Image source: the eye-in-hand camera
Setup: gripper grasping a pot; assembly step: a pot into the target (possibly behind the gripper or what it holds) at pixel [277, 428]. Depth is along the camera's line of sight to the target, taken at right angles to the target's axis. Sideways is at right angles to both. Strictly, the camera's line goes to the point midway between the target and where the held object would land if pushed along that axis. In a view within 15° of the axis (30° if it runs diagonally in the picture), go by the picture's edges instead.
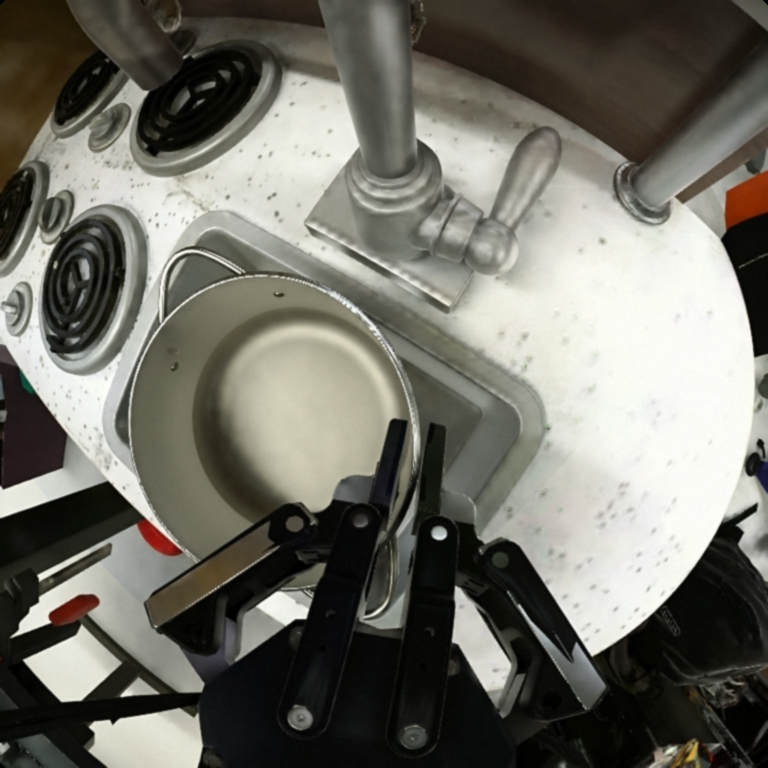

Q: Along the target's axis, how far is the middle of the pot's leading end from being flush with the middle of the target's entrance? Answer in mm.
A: 5.3 mm

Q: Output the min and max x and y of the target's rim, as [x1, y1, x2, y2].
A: [110, 222, 531, 626]

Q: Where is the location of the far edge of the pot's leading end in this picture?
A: (224, 453)

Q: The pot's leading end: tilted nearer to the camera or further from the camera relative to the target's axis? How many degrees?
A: 0°

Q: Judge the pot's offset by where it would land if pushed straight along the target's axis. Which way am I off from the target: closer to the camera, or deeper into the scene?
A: Closer to the camera.

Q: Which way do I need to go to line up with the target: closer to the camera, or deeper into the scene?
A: Deeper into the scene.

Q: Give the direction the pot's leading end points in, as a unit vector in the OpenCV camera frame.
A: [0.12, -0.01, 0.99]

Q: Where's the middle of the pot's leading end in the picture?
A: (300, 423)

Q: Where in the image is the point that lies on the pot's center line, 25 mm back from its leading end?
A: (282, 428)

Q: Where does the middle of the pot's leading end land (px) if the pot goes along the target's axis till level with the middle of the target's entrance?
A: (303, 421)

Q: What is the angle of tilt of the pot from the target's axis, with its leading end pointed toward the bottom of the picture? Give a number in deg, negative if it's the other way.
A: 2

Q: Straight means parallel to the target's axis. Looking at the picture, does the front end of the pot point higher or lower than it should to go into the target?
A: lower

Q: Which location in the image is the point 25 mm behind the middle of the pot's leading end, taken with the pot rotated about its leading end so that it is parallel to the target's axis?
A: (283, 430)
